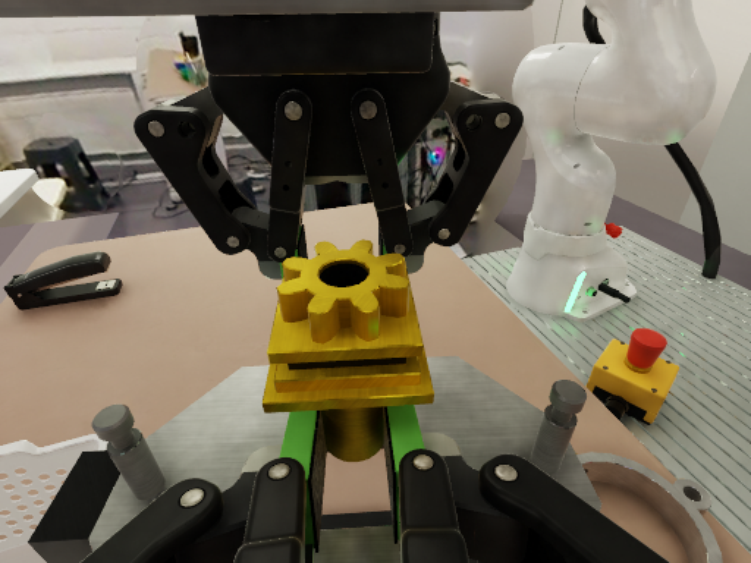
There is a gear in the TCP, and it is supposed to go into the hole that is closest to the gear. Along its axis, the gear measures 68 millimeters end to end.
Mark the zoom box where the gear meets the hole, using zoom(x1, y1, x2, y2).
zoom(210, 203, 570, 563)
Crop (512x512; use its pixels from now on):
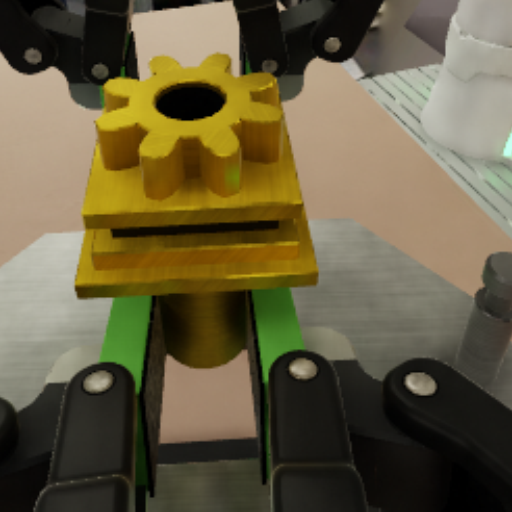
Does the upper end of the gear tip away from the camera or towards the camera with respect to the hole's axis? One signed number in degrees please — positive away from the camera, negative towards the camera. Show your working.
If it were straight, the gear would be seen about 37° from end-on
It's seen about 34° from end-on
Its upper end leans 37 - 34 = 3° towards the camera, so its bottom points away from the camera
Answer: -3
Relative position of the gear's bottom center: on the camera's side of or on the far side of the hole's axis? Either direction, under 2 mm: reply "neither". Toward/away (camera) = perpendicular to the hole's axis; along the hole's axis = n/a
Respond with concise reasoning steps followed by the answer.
Bottom at (205, 327), hole at (199, 384)
Gap along the axis ≈ 13.3 mm
Pushed straight in, it lands at (208, 360)
Its miss has a component of 23.5 px away from the camera
Scale that way ≈ 3.62 px/mm
Offset = 23.5 / 3.62 = 6.5 mm
Answer: far side
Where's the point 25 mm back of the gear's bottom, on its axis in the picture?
(201, 259)
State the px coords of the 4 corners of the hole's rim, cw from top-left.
(132, 326), (266, 318), (282, 456), (117, 467)
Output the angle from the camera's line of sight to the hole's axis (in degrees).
32
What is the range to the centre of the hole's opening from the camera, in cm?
16.0 cm
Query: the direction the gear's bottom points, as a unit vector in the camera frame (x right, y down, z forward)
[0.01, 0.81, 0.58]
